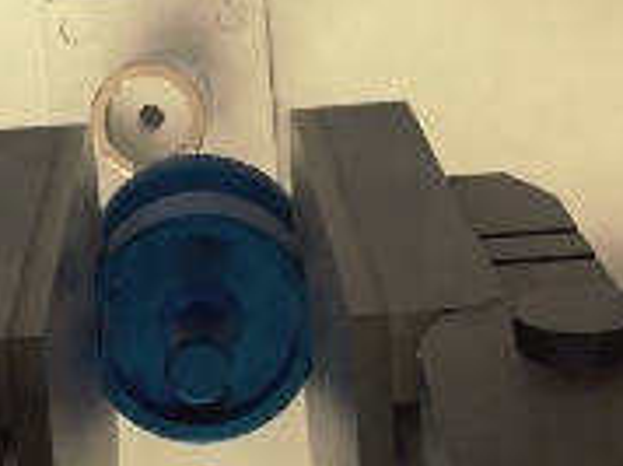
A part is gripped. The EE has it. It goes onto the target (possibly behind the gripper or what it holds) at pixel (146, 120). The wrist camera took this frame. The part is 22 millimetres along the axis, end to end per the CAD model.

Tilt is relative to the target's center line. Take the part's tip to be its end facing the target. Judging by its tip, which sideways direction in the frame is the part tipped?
Left
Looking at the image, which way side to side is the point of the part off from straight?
Left
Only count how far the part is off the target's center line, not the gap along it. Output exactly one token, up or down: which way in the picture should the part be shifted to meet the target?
up
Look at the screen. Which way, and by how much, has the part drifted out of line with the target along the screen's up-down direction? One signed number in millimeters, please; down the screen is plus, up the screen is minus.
+7.5 mm
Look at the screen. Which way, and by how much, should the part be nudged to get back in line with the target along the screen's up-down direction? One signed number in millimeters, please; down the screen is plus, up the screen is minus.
-7.5 mm
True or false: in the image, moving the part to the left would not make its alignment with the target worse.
True
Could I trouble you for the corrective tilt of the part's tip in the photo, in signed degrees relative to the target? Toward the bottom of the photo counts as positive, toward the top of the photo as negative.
+6.8°
